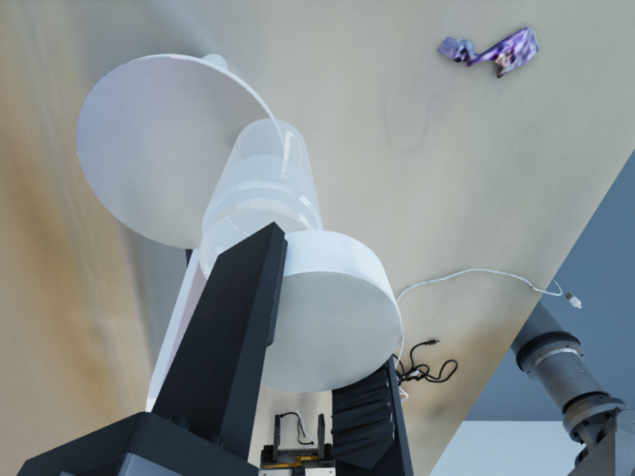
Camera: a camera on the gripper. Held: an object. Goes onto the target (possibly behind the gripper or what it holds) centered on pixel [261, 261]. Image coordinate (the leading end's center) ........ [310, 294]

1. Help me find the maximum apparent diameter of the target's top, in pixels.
123

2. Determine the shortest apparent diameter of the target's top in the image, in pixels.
97

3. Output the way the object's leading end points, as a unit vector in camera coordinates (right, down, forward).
[-0.08, -0.54, 0.84]

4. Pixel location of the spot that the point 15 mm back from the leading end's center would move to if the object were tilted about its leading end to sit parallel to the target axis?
[312, 319]

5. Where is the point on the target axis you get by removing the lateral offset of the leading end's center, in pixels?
[257, 304]

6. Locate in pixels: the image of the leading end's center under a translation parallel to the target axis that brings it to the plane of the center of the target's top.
[307, 252]

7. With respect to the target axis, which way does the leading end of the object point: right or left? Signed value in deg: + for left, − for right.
0

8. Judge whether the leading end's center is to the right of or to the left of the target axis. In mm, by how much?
24.0 mm right

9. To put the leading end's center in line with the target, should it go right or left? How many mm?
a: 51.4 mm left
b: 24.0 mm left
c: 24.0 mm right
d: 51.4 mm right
b

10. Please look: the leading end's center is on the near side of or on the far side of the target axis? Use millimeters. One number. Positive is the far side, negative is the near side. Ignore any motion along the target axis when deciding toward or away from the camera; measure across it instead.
-5.9

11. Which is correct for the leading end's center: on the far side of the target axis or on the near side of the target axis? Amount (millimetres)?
5.9 mm to the near side

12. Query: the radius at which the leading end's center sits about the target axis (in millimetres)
24.7
